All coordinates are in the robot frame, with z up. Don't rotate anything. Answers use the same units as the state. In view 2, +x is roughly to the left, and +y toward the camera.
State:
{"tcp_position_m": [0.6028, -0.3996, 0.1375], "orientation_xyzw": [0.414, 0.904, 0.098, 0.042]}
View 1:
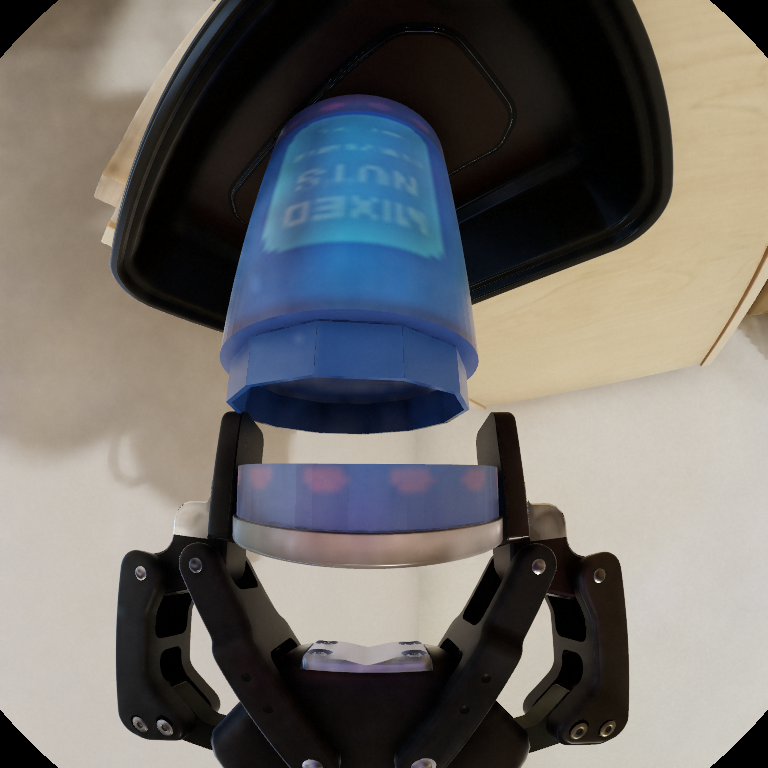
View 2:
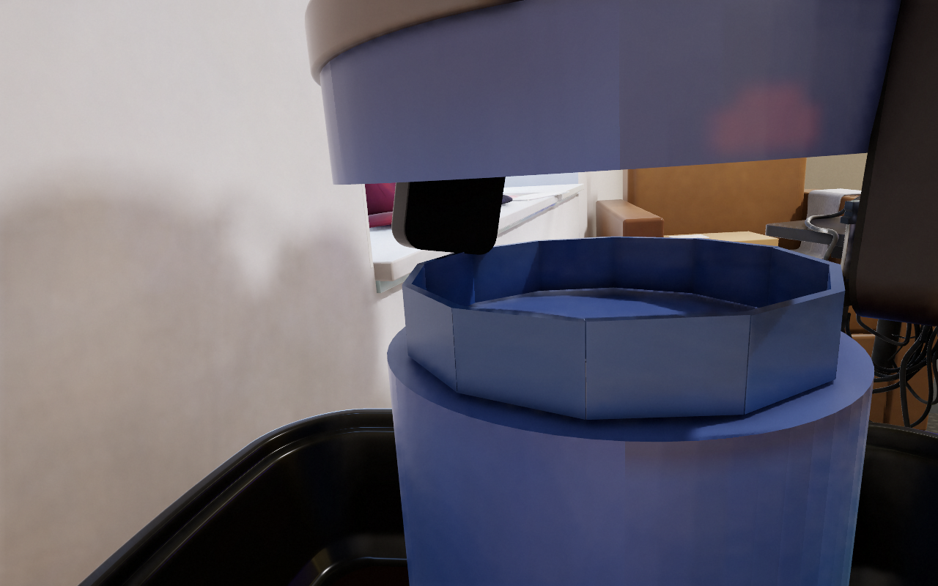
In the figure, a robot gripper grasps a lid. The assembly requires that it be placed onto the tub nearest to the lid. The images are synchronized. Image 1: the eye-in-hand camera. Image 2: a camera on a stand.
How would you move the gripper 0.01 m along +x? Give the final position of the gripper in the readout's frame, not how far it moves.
[0.6128, -0.3996, 0.1375]
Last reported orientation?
[0.414, 0.904, 0.098, 0.042]
